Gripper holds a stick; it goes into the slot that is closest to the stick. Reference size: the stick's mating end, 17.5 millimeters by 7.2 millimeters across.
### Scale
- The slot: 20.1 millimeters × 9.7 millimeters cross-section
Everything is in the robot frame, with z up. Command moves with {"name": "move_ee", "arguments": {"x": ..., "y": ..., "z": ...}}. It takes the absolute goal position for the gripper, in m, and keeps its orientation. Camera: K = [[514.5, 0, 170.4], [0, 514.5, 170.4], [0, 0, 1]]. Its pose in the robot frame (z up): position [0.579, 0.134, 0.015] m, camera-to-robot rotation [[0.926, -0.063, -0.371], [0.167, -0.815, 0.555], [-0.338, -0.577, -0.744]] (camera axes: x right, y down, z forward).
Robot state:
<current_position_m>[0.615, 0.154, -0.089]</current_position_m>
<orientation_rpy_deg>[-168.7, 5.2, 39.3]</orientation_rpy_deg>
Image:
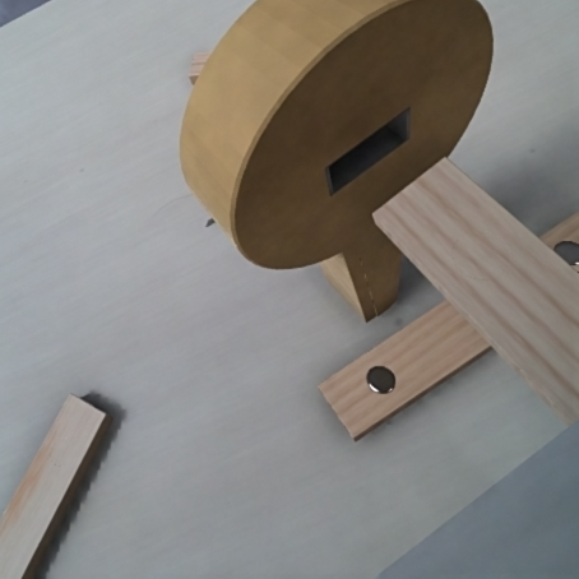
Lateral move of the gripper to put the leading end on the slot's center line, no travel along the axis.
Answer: {"name": "move_ee", "arguments": {"x": 0.615, "y": 0.154, "z": -0.087}}
